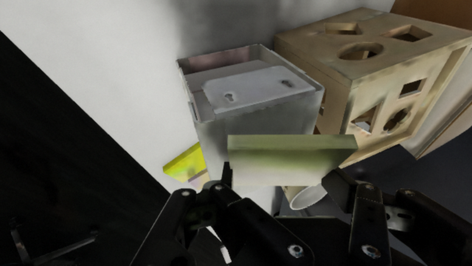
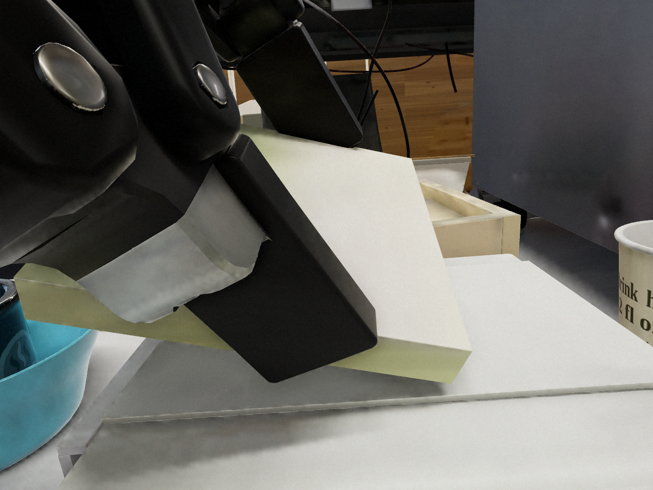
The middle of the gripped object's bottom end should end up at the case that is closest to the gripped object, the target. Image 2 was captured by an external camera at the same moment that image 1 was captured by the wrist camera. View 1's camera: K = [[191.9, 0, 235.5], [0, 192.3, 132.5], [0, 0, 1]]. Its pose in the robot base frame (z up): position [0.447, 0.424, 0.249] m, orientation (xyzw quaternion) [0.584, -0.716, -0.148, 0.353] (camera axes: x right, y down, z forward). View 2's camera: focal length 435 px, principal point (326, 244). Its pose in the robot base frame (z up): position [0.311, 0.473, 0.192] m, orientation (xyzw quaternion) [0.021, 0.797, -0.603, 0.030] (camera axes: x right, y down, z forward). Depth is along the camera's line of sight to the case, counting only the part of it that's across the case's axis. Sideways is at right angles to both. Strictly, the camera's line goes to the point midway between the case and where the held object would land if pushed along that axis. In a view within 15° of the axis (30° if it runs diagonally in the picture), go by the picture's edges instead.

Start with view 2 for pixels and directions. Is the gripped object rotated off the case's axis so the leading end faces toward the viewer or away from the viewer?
away

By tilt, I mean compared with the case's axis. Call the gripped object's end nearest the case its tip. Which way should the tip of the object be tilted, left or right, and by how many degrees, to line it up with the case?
Right, 15 degrees

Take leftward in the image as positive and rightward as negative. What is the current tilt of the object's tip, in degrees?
15°

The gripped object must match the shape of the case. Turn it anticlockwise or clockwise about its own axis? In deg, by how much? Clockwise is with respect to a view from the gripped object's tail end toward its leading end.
0°

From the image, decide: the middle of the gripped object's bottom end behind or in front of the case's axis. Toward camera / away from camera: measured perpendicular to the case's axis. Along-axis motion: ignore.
in front
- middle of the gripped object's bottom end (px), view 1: (279, 159)
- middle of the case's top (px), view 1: (268, 153)
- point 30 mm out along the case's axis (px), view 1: (284, 177)
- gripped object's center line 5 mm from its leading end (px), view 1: (280, 165)
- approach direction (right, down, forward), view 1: [-0.33, -0.62, 0.71]
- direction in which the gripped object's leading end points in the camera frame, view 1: [0.01, -0.85, 0.52]
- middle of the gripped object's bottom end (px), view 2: (273, 230)
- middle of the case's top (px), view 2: (364, 312)
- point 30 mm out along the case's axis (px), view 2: (358, 205)
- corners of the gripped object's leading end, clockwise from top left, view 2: (166, 138), (401, 184), (451, 384), (23, 321)
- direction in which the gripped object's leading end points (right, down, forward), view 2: [-0.20, 0.78, 0.59]
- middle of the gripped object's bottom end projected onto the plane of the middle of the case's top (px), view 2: (284, 325)
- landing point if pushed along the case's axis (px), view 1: (265, 138)

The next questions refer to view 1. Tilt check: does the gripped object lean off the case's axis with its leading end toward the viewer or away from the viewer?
toward

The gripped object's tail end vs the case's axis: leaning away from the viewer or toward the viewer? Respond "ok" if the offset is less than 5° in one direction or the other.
away
